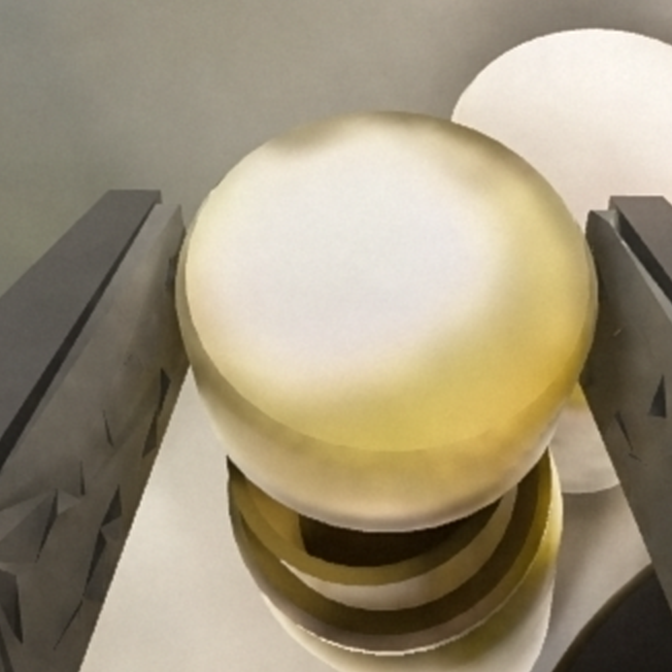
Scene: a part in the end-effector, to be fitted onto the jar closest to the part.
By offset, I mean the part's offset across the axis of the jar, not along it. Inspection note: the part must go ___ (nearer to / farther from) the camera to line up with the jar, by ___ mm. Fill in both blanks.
Nearer to, 4 mm

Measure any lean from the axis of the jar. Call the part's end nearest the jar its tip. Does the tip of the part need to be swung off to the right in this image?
Yes.

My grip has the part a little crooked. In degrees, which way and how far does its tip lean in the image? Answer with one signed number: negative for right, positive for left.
10°

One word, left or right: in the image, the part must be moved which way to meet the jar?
left

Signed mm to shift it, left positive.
4 mm

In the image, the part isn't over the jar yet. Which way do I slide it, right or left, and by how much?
Left, 4 mm
